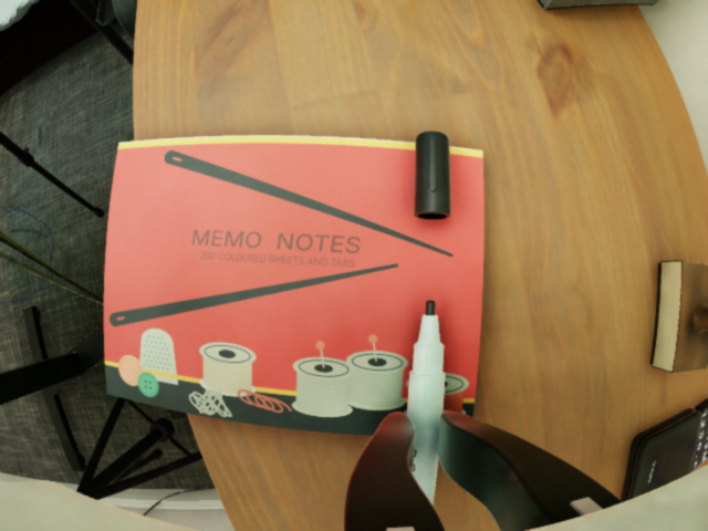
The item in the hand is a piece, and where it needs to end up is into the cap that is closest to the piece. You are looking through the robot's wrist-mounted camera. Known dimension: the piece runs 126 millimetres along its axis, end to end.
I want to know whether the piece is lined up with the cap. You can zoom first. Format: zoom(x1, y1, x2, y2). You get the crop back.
zoom(320, 150, 550, 380)
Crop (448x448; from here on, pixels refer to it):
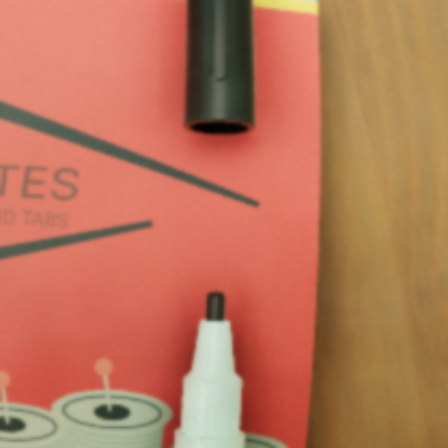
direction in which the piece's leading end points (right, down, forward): [0.04, -1.00, 0.08]
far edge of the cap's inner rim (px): (219, 134)
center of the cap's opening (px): (219, 127)
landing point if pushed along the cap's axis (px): (221, 130)
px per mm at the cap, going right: 4.8
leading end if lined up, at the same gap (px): (214, 291)
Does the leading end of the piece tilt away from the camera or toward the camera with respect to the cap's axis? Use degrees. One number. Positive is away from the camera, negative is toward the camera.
0.4
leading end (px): (216, 291)
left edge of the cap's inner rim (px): (189, 127)
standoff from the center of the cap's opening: 33 mm
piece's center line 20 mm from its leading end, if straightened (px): (210, 388)
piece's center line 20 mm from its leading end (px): (212, 388)
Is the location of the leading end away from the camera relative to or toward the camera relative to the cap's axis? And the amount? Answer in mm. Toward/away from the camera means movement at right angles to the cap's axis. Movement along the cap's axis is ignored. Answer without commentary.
away, 2 mm
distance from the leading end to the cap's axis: 2 mm
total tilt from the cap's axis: 1.2°
